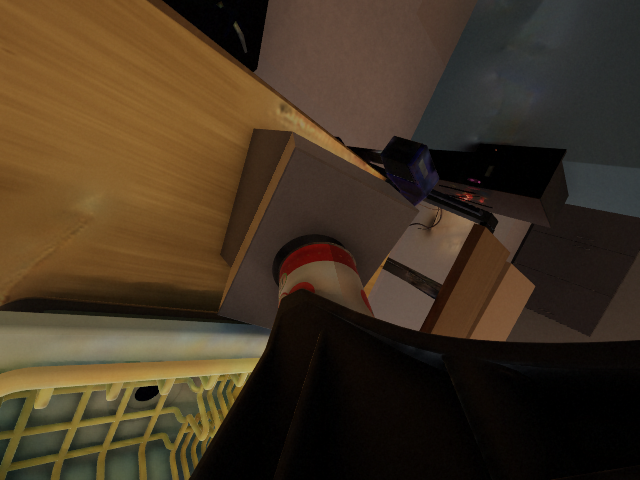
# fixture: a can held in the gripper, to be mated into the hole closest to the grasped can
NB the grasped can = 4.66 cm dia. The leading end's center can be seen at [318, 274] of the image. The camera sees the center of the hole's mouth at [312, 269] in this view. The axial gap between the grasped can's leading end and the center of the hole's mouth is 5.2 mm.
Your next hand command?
Tilt the can's rear end 4° toward the camera, pivoting on its leading end. Shift the can 2.6 mm left and 0.6 mm toward the camera. Then guide it straight in.
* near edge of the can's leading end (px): [312, 242]
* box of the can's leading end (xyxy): [277, 241, 357, 303]
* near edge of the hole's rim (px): [306, 234]
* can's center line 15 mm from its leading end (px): [321, 293]
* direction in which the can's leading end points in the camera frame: [-0.12, -0.54, 0.83]
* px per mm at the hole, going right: 1.7
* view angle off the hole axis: 36°
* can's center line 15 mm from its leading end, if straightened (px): [321, 291]
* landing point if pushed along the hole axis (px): [317, 269]
